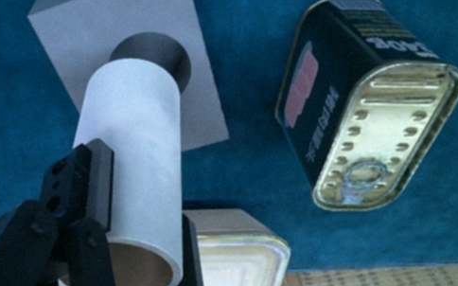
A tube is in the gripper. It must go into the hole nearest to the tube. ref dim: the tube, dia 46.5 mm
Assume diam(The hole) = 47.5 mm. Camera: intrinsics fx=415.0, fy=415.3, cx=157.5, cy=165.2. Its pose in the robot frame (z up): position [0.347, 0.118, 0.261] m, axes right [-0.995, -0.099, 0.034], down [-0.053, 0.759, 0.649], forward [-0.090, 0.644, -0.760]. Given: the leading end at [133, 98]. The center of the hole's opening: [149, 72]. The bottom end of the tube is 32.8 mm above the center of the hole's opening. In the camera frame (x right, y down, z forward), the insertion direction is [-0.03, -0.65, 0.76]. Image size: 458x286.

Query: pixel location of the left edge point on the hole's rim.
[107, 72]

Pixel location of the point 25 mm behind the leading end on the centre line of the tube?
[129, 132]

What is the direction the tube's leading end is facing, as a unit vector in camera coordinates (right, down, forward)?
[0.03, -0.73, 0.68]

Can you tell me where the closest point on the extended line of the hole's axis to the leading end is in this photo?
[150, 103]

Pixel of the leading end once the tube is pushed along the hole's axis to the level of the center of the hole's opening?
[133, 67]

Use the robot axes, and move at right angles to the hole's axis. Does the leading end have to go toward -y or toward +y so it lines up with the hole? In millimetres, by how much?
+y, 2.1 mm

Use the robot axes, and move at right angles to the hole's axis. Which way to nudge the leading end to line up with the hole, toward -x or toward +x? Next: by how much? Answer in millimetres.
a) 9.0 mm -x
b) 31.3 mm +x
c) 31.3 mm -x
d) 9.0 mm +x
a

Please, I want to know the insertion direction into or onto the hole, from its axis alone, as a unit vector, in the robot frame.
[0.00, 0.00, -1.00]

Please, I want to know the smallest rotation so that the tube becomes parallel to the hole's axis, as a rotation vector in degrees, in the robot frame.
[7, -3, 0]

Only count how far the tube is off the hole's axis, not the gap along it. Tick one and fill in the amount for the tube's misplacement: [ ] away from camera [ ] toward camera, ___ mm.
Toward camera, 2.8 mm

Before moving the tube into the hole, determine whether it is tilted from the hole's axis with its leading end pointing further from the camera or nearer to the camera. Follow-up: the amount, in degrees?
nearer, 7 deg

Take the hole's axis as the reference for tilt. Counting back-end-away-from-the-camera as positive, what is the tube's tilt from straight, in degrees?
7 degrees
